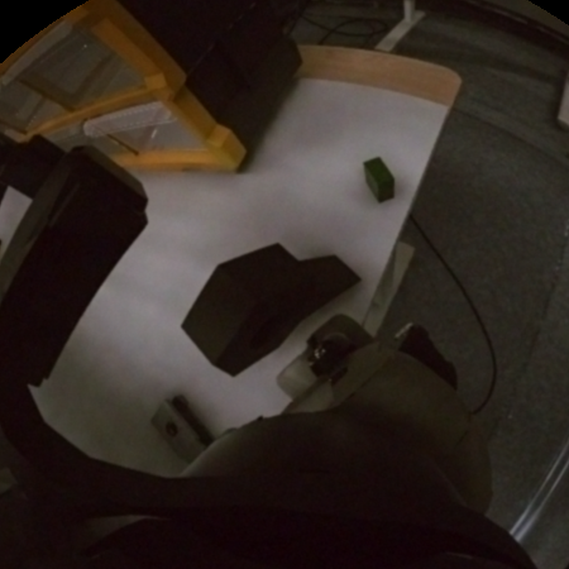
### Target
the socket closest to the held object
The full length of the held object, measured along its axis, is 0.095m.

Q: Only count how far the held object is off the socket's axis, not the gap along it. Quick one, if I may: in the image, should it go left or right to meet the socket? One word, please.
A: right
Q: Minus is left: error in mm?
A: -2 mm
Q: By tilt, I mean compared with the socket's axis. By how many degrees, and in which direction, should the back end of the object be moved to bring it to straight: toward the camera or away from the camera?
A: 12.7°, toward the camera
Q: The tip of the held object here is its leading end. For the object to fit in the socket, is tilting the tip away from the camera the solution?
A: Yes
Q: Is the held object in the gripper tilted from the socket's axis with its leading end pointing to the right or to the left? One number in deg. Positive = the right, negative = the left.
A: -0.4
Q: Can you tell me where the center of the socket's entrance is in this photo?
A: (270,330)
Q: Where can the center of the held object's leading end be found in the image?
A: (292,361)
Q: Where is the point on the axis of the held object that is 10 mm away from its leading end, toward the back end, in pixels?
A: (306,375)
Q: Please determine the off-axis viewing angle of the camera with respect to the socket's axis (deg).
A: 71.4
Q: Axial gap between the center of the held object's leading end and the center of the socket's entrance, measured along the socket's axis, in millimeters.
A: 21 mm
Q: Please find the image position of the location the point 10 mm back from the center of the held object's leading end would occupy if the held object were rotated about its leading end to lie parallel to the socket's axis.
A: (305,375)
